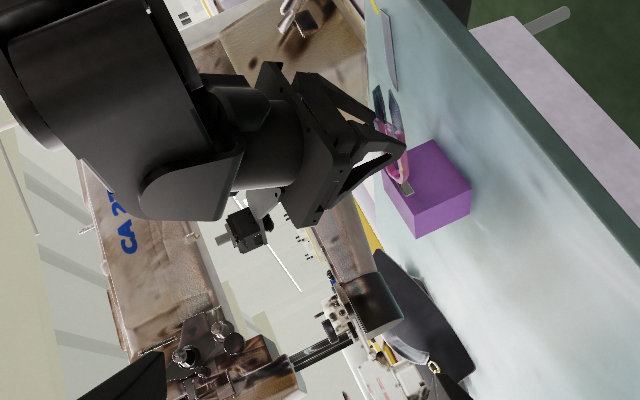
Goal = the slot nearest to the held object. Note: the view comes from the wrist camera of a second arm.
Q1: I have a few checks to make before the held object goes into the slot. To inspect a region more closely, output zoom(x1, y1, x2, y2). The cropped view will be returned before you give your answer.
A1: zoom(330, 90, 460, 220)
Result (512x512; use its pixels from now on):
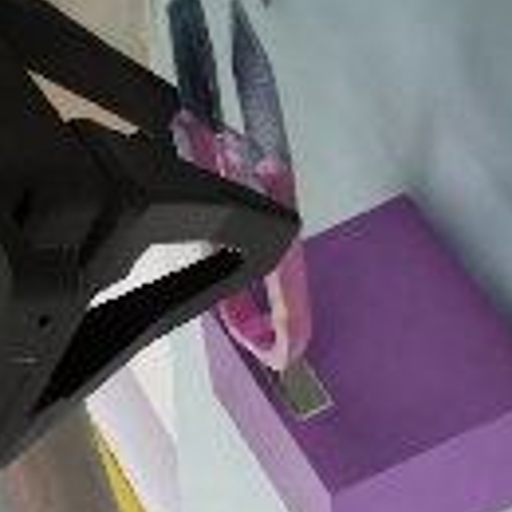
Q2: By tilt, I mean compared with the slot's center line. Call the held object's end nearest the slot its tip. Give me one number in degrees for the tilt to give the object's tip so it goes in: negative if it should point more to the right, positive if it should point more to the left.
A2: +2°
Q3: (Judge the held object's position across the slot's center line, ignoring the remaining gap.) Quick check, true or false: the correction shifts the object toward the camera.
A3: False
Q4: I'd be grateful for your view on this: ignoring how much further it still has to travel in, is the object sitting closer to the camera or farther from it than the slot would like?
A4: closer
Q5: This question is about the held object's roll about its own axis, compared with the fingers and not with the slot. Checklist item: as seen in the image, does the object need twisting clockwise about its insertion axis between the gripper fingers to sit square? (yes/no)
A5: Yes
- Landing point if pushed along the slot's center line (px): [269, 373]
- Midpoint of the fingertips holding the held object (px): [242, 190]
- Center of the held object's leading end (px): [266, 346]
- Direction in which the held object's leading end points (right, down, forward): [0.23, 0.56, 0.80]
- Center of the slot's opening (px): [283, 365]
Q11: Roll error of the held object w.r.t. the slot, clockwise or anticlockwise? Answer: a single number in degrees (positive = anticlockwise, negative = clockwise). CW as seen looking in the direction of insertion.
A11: 16
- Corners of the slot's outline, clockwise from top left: [239, 330], [271, 315], [330, 401], [296, 417]
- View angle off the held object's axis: 37°
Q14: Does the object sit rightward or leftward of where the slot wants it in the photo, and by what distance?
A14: Leftward, 3.3 mm
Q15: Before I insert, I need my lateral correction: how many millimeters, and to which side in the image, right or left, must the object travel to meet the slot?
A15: 3.3 mm, right
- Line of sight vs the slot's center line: 36°
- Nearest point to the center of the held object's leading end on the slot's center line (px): [280, 338]
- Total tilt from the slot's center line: 2°
